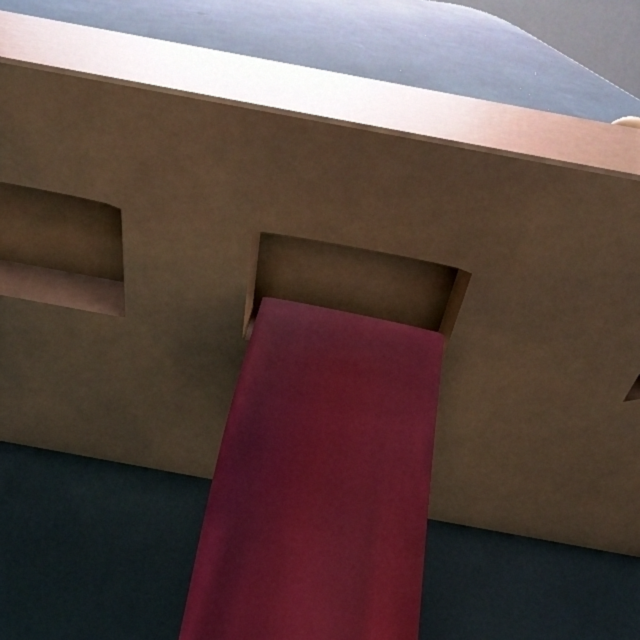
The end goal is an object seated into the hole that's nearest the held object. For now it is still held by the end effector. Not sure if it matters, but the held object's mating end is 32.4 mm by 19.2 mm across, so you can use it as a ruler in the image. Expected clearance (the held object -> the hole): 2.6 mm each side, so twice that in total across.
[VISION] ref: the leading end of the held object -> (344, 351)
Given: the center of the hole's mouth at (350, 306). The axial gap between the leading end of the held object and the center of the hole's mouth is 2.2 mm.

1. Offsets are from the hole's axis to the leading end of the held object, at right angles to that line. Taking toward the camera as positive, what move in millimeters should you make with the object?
8.7 mm
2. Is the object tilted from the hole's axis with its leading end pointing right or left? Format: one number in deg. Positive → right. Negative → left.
+1
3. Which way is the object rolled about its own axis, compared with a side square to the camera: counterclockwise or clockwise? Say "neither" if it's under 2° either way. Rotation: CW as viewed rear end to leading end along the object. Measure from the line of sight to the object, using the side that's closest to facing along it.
clockwise
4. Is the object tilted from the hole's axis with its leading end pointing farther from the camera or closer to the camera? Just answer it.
closer
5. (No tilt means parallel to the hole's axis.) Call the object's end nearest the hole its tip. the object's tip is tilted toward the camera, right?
yes
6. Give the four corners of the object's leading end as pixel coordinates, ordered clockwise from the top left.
(263, 294), (445, 331), (418, 402), (253, 369)
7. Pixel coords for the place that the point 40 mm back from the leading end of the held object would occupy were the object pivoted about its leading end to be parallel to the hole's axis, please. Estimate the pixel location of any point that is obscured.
(322, 538)
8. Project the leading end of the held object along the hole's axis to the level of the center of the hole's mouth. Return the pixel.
(345, 343)
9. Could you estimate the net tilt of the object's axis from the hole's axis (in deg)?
4°
